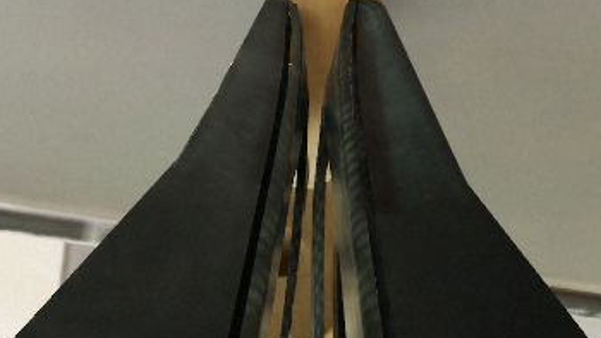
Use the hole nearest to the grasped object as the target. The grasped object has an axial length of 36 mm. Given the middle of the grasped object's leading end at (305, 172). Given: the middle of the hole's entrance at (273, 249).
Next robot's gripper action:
Swing the grasped object's back end 5° toward the viewer, pivoting on its leading end. Move the grasped object 4 mm to the left and 3 mm toward the viewer. Then guide it straight in.
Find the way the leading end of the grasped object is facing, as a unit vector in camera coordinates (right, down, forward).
[-0.01, 0.72, 0.69]
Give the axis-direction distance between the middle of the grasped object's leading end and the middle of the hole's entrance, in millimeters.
16
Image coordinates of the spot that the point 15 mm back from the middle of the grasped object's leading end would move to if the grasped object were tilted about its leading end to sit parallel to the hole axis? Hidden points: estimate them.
(312, 100)
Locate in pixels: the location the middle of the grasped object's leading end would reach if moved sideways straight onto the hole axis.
(277, 186)
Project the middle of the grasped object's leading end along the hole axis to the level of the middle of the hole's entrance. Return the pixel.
(299, 236)
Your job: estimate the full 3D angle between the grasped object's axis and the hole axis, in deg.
5
